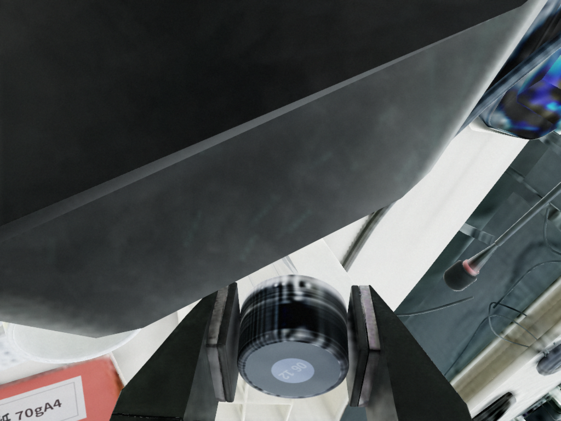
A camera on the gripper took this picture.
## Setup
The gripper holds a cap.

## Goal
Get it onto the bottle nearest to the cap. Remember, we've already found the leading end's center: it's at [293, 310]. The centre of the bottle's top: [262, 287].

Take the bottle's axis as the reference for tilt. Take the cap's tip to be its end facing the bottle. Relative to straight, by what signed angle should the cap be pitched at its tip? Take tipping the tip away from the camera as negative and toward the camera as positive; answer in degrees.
+16°
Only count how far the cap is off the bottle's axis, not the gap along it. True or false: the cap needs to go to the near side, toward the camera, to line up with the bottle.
False
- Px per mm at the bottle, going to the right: 3.1
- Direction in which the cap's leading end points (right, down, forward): [0.04, -0.61, 0.80]
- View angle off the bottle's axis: 58°
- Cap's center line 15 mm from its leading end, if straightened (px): [316, 353]
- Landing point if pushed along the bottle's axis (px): [274, 275]
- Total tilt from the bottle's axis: 28°
